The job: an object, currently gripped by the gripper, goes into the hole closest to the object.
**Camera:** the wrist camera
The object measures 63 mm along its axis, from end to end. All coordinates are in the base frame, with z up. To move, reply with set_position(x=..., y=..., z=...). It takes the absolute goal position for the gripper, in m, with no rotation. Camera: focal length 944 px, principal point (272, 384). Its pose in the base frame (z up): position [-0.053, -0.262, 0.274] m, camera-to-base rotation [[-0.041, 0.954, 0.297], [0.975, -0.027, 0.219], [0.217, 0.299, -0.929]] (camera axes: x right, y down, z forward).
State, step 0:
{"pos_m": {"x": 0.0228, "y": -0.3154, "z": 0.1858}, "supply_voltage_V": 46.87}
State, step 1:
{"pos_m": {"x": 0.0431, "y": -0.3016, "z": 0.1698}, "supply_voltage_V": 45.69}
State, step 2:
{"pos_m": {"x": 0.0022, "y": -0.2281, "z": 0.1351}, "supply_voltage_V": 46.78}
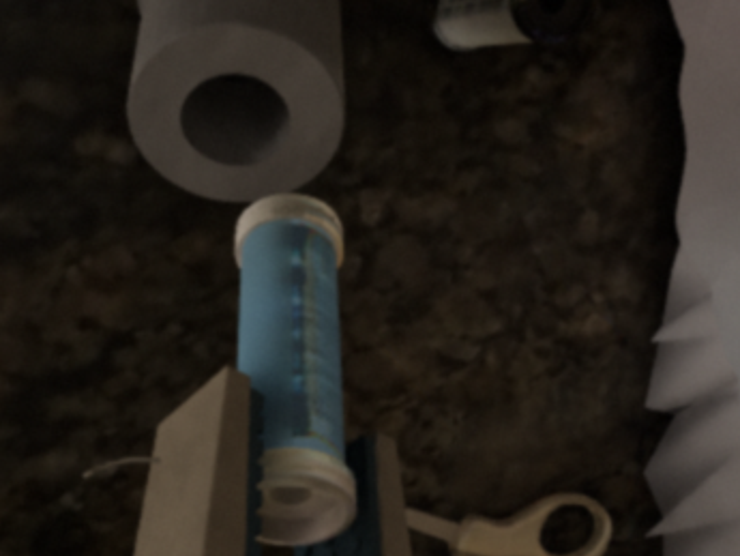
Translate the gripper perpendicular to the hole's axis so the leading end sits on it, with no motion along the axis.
set_position(x=0.0013, y=-0.2393, z=0.1335)
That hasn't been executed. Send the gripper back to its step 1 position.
set_position(x=0.0431, y=-0.3016, z=0.1698)
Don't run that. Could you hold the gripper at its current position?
set_position(x=0.0022, y=-0.2281, z=0.1351)
